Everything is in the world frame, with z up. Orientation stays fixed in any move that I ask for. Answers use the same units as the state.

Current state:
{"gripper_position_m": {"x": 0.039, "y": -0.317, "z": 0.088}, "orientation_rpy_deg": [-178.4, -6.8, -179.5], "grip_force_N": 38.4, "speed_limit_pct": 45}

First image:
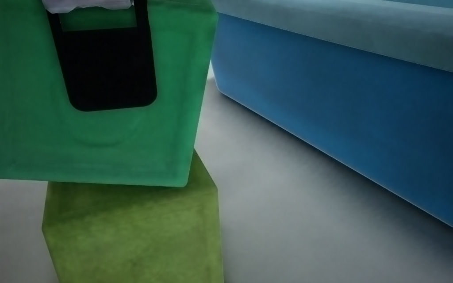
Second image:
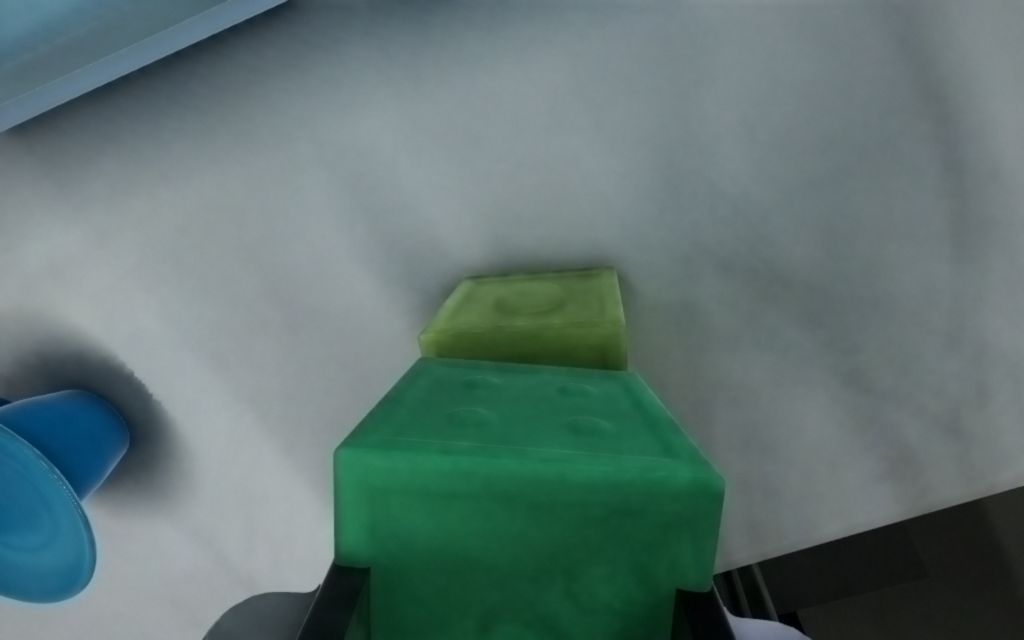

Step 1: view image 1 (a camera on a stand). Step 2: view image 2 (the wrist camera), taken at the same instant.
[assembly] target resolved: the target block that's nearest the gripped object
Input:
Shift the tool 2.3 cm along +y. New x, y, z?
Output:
{"x": 0.039, "y": -0.294, "z": 0.088}
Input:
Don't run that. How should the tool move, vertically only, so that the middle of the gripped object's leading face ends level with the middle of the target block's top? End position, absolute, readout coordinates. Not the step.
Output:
{"x": 0.039, "y": -0.317, "z": 0.076}
